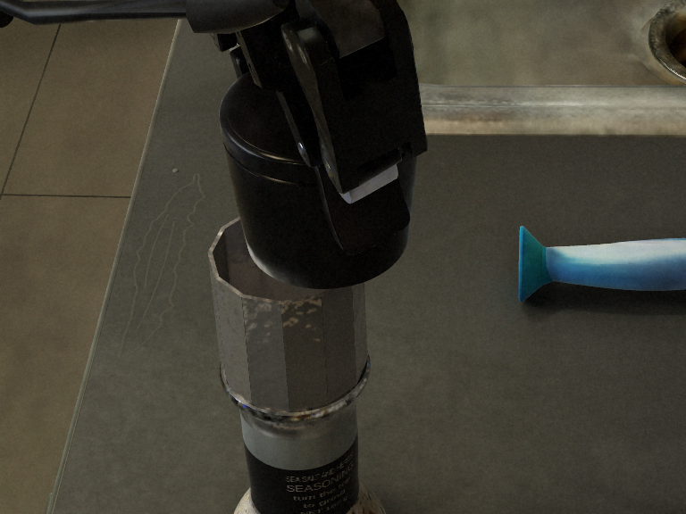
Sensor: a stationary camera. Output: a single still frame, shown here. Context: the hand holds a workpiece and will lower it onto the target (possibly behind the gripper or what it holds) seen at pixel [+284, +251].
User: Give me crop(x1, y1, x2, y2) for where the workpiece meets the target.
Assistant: crop(90, 20, 480, 410)
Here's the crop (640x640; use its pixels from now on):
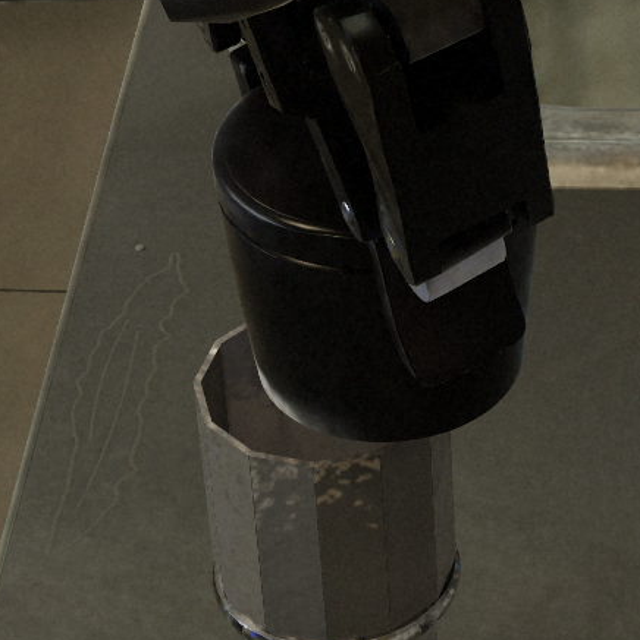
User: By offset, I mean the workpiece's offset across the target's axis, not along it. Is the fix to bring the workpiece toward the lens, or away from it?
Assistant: Away from the lens, 10 mm.
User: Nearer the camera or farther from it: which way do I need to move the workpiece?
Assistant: Farther from it.
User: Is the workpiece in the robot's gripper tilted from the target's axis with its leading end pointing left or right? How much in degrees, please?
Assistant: 0°
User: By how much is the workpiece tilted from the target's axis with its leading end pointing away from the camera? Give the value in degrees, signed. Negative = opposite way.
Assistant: -1
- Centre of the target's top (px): (319, 380)
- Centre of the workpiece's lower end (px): (390, 360)
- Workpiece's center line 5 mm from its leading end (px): (389, 339)
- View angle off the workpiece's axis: 50°
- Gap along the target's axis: 12 mm
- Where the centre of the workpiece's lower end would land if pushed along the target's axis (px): (393, 407)
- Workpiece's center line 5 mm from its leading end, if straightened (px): (389, 339)
